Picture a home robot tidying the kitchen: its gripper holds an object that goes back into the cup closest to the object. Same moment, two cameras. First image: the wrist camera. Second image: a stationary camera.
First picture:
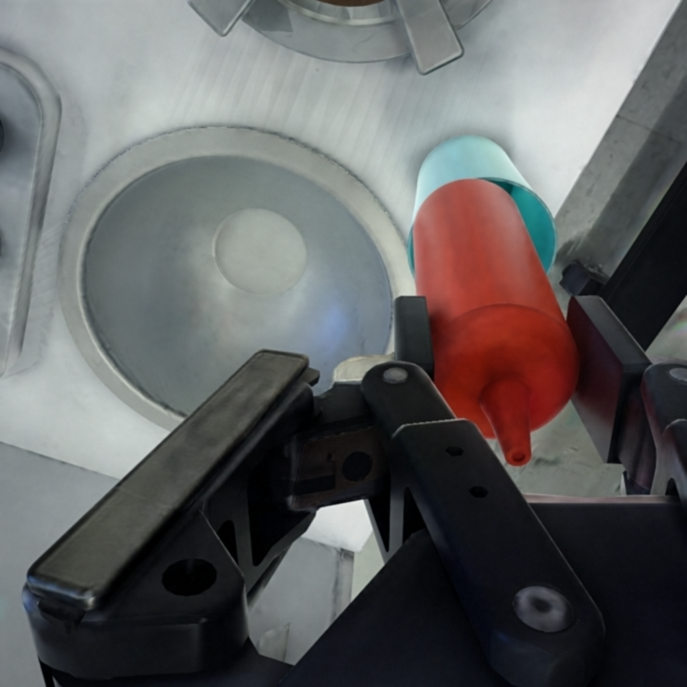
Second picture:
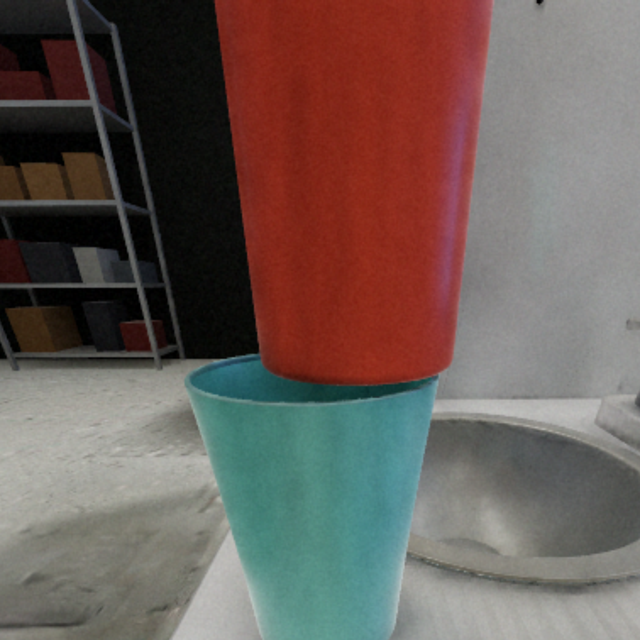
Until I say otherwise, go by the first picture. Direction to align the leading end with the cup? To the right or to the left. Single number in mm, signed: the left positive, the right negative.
-3.3

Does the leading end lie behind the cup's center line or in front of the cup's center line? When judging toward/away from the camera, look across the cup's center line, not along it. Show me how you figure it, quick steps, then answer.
The first picture: leading end at x=466, y=228, cup at x=481, y=249
The second picture: leading end at x=356, y=365, cup at x=315, y=368
Let g be the gap along the axis, d the offset away from the first picture's camera, and s the offset to the right in the first picture
s ≈ -3.3 mm
In the first picture it looks -7.8 mm out along the axis: 0.42 g + 0.91 d + 0.01 s = -7.8
In the second picture it looks 0.5 mm out along the axis: 0.98 g + 0.17 d - 0.1 s = 0.5
Solving: g = 1.8 mm, d = -9.4 mm
So: In front
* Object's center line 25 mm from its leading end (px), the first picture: x=473, y=261
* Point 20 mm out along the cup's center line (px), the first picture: x=488, y=276
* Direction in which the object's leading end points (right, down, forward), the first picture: [0.06, -0.52, 0.85]
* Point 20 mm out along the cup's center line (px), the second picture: x=308, y=250
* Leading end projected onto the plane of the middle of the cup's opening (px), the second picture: x=356, y=374
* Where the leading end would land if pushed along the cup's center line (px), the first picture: x=465, y=226
